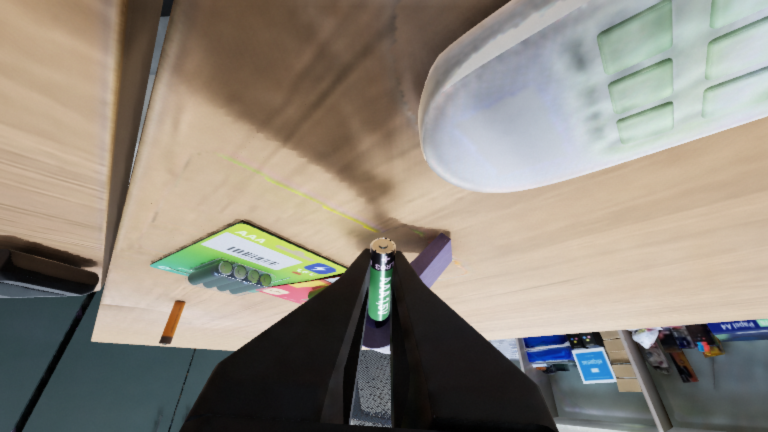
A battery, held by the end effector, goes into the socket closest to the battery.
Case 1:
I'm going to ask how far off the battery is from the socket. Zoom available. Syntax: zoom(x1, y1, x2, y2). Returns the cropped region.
zoom(310, 250, 430, 370)
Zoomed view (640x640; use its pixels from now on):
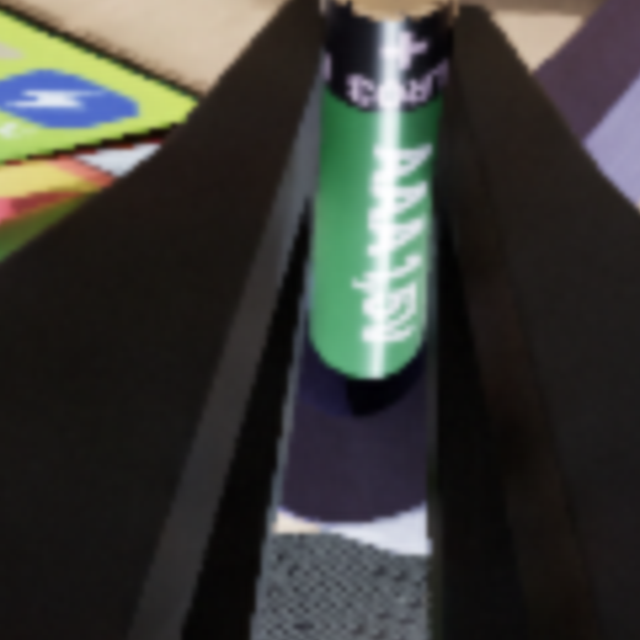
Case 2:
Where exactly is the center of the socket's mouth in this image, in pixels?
(353, 328)
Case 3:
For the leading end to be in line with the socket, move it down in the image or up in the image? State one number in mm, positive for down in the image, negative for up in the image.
-1.4
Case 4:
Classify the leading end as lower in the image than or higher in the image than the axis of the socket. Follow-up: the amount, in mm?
1.4 mm lower
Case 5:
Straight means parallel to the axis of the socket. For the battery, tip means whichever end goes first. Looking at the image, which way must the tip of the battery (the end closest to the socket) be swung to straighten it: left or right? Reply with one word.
right
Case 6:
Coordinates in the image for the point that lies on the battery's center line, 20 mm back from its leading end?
(376, 185)
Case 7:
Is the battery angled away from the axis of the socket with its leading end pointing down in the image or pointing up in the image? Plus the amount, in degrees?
24° down
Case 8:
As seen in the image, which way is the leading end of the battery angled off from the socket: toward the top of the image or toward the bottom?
bottom
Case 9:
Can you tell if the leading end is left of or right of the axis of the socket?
right
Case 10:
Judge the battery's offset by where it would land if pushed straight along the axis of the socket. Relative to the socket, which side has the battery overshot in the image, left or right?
Right
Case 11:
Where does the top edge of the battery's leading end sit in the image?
(366, 283)
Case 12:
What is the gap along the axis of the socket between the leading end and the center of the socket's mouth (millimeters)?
5.6
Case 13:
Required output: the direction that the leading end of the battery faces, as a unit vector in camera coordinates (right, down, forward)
[-0.05, 0.81, 0.59]
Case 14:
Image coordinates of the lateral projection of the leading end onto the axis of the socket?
(338, 316)
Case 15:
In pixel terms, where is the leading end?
(366, 330)
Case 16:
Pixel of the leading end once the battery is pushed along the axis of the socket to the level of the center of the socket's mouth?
(381, 342)
